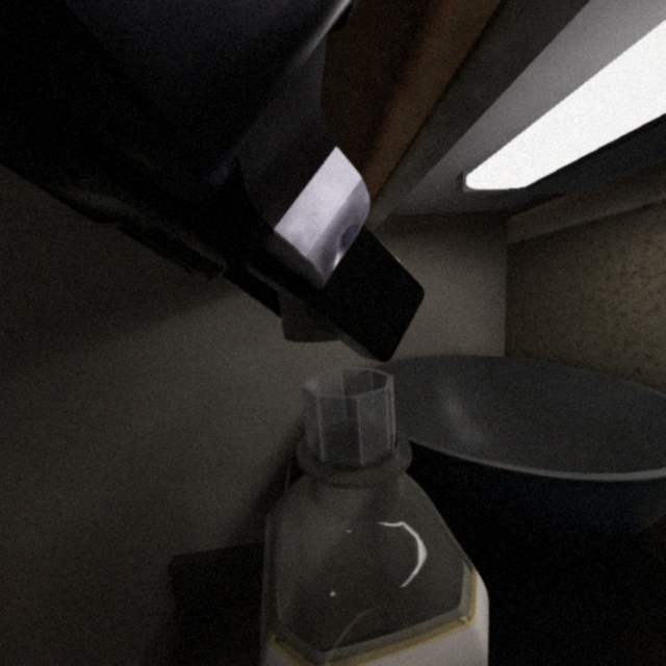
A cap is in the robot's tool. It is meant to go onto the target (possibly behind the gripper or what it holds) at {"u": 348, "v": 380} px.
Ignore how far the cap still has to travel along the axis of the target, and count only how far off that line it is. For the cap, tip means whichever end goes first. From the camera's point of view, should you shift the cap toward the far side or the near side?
The near side

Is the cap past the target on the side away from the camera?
Yes

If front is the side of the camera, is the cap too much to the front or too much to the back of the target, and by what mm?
Too much to the back, 5.8 mm.

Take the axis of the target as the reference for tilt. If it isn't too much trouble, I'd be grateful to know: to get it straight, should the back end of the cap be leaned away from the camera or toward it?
Away

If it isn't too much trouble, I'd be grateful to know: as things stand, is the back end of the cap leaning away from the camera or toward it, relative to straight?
Toward

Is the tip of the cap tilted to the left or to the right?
The tip is tilted to the right.

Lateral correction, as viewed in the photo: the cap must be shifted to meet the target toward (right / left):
Right
